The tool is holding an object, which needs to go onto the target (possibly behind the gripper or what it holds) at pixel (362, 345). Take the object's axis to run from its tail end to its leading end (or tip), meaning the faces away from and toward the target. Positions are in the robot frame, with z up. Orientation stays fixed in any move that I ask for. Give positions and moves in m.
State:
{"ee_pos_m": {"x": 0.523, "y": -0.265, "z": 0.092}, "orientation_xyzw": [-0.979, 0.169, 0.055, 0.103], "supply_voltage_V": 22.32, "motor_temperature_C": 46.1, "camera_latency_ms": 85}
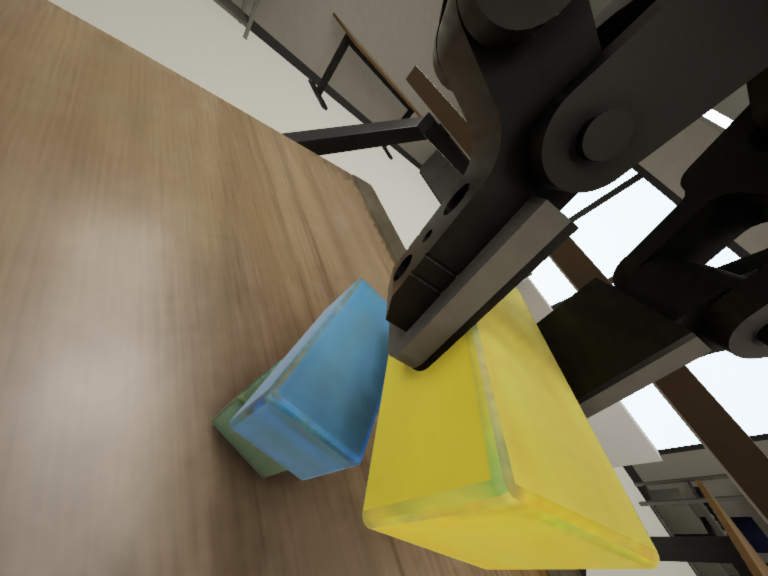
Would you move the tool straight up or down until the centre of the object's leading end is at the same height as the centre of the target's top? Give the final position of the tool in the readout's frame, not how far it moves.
{"x": 0.523, "y": -0.265, "z": 0.077}

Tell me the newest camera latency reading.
85 ms

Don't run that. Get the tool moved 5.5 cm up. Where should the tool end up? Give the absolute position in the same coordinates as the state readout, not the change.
{"x": 0.523, "y": -0.265, "z": 0.147}
